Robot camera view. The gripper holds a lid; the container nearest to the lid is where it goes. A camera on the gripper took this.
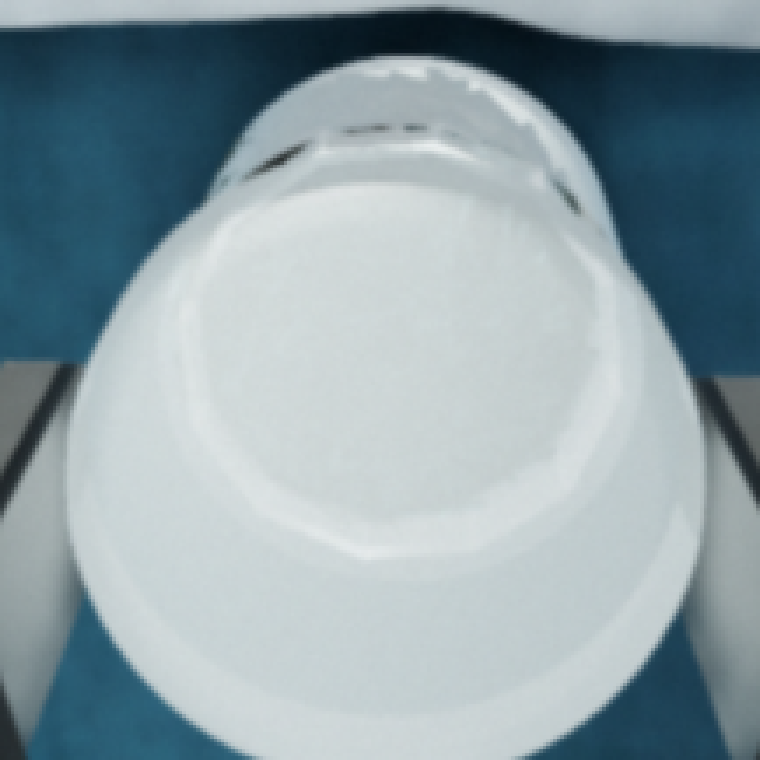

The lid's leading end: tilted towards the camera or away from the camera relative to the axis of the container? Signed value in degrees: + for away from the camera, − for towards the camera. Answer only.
3

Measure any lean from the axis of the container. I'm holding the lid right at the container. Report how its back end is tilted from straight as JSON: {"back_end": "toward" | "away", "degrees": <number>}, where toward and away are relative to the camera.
{"back_end": "toward", "degrees": 3}

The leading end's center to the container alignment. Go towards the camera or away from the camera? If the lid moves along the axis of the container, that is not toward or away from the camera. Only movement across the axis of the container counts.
Away

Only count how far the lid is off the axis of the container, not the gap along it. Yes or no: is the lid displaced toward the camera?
Yes

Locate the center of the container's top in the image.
(399, 356)

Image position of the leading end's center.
(385, 440)

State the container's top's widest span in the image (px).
443 px

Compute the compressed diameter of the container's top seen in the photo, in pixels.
407 px

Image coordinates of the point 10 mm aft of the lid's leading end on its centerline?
(384, 484)

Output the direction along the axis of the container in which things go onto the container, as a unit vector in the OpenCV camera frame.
[0.06, -0.23, 0.97]

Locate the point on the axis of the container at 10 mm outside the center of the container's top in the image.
(396, 394)

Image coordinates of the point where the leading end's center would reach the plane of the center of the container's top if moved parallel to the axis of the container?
(394, 329)

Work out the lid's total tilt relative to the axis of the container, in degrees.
4°
